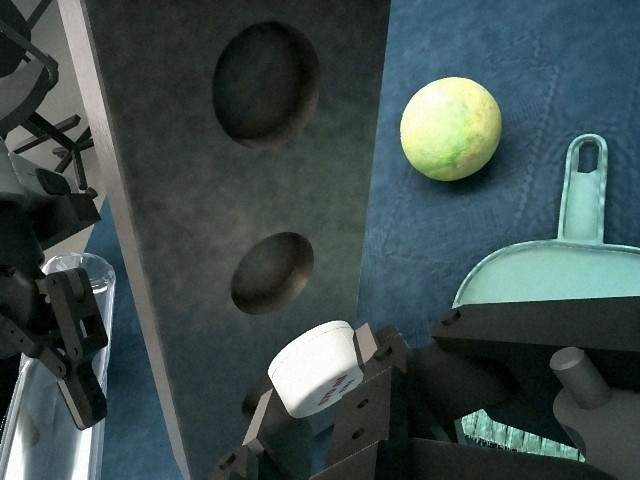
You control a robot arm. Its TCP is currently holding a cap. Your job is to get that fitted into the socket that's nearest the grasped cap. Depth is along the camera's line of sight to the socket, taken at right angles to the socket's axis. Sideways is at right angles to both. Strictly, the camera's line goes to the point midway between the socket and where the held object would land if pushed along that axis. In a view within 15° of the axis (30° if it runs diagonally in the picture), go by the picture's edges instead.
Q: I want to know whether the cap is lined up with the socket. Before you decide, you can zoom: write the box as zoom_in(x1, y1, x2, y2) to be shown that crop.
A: zoom_in(130, 140, 390, 400)
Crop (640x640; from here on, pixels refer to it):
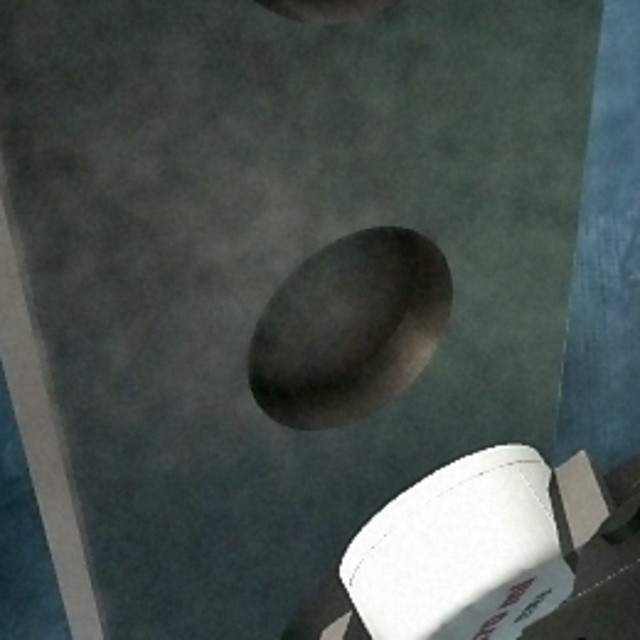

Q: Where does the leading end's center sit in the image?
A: (440, 514)

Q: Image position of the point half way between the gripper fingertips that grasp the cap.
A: (499, 610)

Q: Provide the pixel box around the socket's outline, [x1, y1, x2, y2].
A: [247, 226, 452, 430]

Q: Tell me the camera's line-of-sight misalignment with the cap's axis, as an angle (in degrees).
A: 70.4°

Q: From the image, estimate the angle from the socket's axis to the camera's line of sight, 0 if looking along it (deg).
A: 46.6°

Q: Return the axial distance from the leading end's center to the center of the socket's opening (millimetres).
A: 29.1 mm

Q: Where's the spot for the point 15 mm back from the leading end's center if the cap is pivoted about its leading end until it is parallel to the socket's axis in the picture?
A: (504, 586)

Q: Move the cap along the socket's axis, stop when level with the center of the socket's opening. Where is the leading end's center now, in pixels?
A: (338, 399)

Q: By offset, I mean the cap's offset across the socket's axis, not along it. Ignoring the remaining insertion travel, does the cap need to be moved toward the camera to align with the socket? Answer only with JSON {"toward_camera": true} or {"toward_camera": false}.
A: {"toward_camera": true}

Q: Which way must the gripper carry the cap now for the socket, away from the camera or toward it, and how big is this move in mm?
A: Toward the camera, 8.7 mm.

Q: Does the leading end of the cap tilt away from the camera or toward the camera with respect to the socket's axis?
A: Toward

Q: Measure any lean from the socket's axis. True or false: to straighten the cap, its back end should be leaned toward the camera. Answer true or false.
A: true

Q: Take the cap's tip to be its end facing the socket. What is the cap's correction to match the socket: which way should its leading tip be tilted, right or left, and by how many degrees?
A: Left, 10.0 degrees

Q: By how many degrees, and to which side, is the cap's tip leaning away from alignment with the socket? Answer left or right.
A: 10.0 degrees, right

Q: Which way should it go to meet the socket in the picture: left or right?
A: Right

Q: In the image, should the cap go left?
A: No

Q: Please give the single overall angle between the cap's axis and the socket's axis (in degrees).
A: 16.5°
